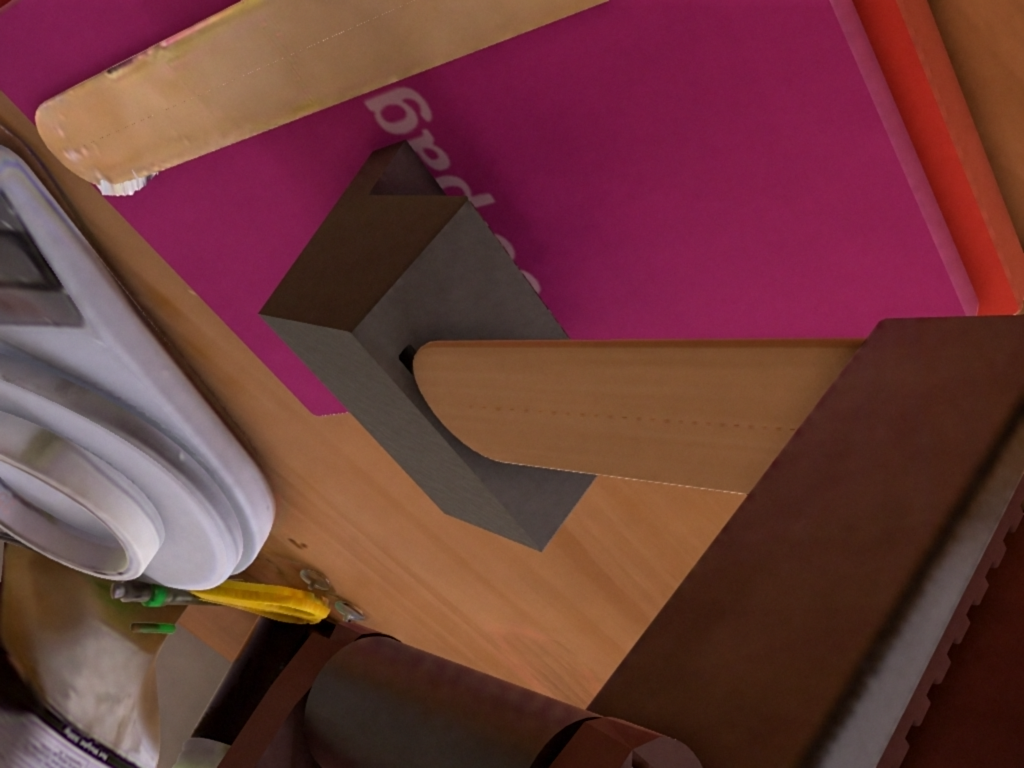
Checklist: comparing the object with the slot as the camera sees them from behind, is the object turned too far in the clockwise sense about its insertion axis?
Yes
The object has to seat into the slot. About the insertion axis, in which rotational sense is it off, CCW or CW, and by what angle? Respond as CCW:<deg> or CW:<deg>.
CW:10
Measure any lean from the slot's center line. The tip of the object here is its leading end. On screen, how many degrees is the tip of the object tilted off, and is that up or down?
6°, down
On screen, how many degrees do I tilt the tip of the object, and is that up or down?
6°, up
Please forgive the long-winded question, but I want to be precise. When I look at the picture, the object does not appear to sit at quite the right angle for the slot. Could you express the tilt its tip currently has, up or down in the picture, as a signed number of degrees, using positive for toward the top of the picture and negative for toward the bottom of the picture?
-6°
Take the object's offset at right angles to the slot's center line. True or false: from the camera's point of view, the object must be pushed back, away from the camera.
True
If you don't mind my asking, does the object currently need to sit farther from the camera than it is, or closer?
farther
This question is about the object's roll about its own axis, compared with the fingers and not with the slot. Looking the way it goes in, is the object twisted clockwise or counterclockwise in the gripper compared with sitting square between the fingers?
It's twisted clockwise in the gripper.
